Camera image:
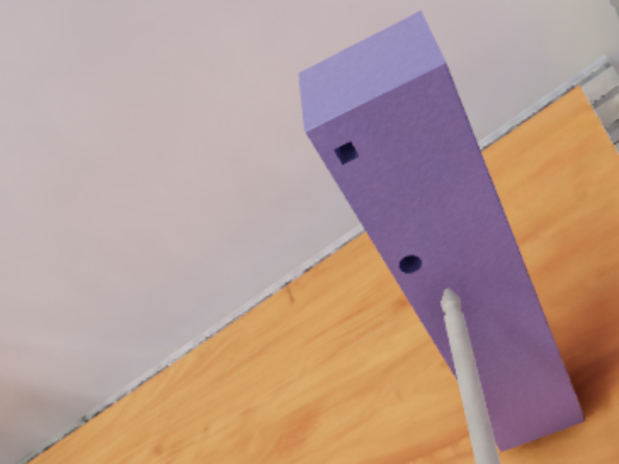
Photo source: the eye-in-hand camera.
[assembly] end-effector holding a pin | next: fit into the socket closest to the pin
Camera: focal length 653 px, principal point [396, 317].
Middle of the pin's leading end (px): [447, 290]
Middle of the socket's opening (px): [410, 264]
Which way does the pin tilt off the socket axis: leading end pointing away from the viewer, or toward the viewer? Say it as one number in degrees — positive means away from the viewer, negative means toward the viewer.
-1
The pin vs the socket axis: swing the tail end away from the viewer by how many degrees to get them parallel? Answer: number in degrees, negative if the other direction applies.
-1
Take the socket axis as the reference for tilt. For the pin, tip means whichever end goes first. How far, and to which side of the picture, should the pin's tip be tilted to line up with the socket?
3° to the left
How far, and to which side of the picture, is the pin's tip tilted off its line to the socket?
3° to the right
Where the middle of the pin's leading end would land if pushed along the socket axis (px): [441, 270]
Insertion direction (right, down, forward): [-0.15, -0.70, 0.70]
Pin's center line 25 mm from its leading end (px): [461, 349]
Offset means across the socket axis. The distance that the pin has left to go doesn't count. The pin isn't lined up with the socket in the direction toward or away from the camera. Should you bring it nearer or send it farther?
Nearer
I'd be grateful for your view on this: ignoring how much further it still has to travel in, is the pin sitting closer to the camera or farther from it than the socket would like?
farther
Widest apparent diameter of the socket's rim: 23 px
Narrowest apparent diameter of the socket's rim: 18 px
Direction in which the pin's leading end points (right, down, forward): [-0.11, -0.72, 0.68]
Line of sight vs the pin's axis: 46 deg
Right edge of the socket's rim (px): [421, 261]
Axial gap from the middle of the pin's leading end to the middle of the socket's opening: 10.0 mm
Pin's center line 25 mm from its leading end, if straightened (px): [465, 347]
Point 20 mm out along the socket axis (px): [421, 306]
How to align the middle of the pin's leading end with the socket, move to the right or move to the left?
Left
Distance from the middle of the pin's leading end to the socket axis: 11.2 mm
